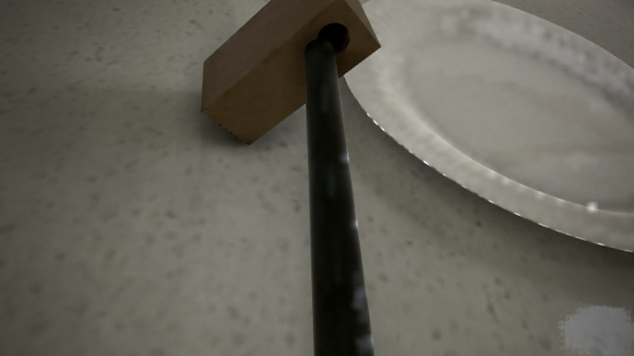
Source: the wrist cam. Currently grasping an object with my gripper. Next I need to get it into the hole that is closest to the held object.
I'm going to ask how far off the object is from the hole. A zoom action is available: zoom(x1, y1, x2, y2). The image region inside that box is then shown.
zoom(230, 0, 370, 140)
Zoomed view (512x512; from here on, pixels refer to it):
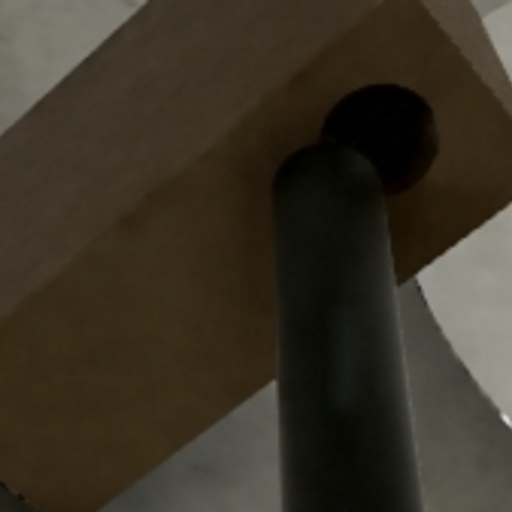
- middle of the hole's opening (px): (379, 142)
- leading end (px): (327, 192)
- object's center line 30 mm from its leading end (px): (340, 395)
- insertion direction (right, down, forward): [-0.15, -0.74, 0.65]
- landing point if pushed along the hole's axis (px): (322, 175)
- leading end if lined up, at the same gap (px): (385, 159)
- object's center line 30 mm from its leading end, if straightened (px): (388, 407)

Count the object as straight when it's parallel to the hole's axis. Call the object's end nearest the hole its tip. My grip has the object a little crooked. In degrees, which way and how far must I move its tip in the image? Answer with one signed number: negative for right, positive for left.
6°

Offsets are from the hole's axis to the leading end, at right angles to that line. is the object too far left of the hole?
yes

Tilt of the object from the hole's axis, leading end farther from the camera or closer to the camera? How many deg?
farther, 5 degrees

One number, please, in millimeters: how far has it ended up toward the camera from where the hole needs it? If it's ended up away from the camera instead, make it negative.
-1.2 mm
